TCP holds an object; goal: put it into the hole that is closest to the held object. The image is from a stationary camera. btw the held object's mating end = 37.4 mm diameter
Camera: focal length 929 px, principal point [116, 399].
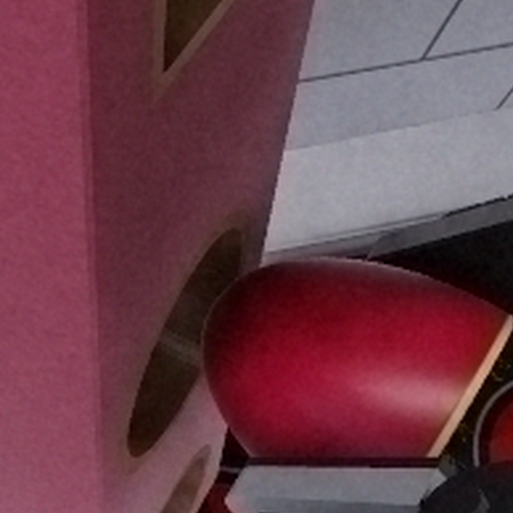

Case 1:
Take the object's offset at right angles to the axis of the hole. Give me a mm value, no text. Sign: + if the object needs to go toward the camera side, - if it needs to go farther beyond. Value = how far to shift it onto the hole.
3
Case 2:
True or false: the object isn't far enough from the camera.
False
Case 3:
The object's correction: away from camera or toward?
Toward the camera.
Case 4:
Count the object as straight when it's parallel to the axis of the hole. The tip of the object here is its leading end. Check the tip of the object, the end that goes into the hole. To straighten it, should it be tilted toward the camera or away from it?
Toward the camera
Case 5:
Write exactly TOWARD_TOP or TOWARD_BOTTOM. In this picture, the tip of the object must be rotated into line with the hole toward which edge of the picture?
TOWARD_BOTTOM
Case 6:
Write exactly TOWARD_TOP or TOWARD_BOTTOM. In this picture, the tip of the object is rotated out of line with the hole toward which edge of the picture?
TOWARD_TOP
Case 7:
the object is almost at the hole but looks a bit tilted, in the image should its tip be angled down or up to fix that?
its tip should be angled down.
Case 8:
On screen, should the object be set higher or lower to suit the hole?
lower
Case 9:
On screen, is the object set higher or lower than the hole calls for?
higher
